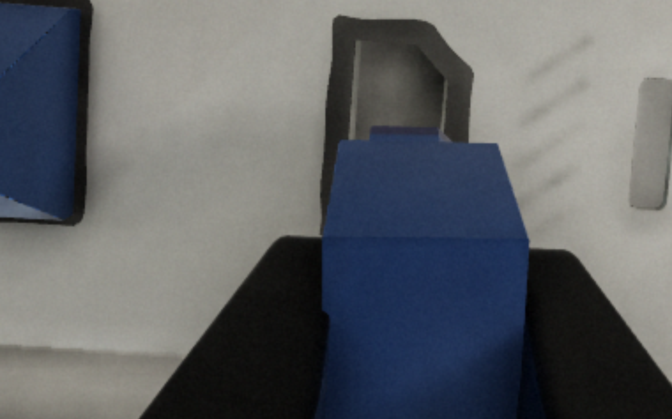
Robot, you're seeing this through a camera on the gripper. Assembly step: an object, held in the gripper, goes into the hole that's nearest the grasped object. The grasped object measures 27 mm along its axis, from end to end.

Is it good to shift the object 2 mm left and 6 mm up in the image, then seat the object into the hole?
Not yet. Tilt the object's back end 10.8 deg up in the image, pivoting on its leading end. Then make that move, and guide it straight in.
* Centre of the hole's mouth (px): x=396, y=132
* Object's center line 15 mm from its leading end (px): x=417, y=299
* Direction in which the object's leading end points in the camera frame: [-0.08, -0.28, 0.96]
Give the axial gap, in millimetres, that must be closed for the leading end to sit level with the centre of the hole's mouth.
Hard to tell from nearly end-on: probably 5 to 16 mm. A look from the side would settle it.
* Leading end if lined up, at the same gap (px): x=392, y=153
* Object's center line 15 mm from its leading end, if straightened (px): x=412, y=263
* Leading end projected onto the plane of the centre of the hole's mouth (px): x=413, y=185
